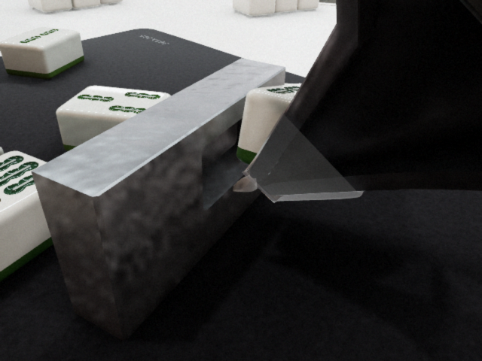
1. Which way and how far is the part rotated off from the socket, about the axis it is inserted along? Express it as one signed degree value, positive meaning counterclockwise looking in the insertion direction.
-16°

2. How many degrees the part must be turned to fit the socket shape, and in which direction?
16° counterclockwise

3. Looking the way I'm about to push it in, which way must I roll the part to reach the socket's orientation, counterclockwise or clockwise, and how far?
Counterclockwise, 16°.

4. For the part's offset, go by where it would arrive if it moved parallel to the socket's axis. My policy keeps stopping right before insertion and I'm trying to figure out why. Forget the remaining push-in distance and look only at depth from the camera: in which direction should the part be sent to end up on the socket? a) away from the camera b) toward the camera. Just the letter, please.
b

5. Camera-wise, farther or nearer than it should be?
Farther

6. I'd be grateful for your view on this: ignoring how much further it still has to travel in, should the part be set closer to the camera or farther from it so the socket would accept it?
closer

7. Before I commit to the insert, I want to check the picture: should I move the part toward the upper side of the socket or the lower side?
Move it toward the lower side in the picture.

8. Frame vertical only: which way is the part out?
Toward the top

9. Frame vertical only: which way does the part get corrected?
Toward the bottom
